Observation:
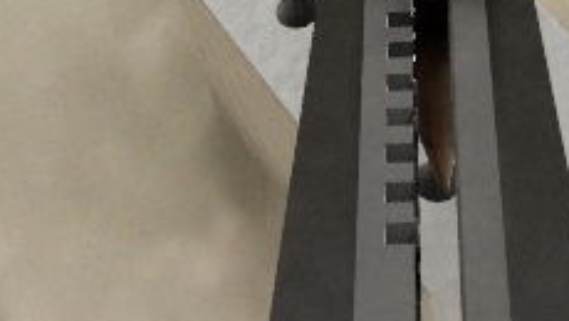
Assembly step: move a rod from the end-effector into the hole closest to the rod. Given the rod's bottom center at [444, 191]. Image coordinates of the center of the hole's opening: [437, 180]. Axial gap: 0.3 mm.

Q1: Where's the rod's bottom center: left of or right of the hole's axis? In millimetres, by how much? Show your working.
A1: Bottom at [444, 191], hole at [437, 180]
Gap along the axis ≈ 0.3 mm
Pushed straight in, it lands at [444, 193]
Its miss has a component of 5.5 px right
Scale that way ≈ 9.11 px/mm
Offset = 5.5 / 9.11 = 0.6 mm
Answer: right, 0.6 mm
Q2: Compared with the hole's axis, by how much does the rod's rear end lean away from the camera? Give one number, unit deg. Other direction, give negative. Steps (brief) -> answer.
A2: Bottom at [444, 191]
30 mm back along its center line: [431, 58]
If it were straight, that would be at [427, 39]
The difference has a component of 19.1 px toward the camera
At about 9.0 px/mm, that's 19.1 / 9.0 = 2.1 mm
Its rear end leans asin(2.1 / 30) = 4° that way, so its bottom points away from the camera
Answer: -4
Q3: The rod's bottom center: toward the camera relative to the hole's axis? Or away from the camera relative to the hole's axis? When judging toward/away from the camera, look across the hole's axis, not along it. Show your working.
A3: Bottom at [444, 191], hole at [437, 180]
Gap along the axis ≈ 0.3 mm
Pushed straight in, it lands at [444, 193]
Its miss has a component of 13.1 px toward the camera
Scale that way ≈ 8.07 px/mm
Offset = 13.1 / 8.07 = 1.6 mm
Answer: toward
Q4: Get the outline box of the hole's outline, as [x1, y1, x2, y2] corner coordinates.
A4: [413, 159, 461, 202]
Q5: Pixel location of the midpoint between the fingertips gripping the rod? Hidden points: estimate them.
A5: [426, 14]
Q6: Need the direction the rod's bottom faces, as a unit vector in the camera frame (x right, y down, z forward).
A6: [0.10, 0.52, 0.85]
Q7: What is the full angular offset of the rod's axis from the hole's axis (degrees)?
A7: 4°
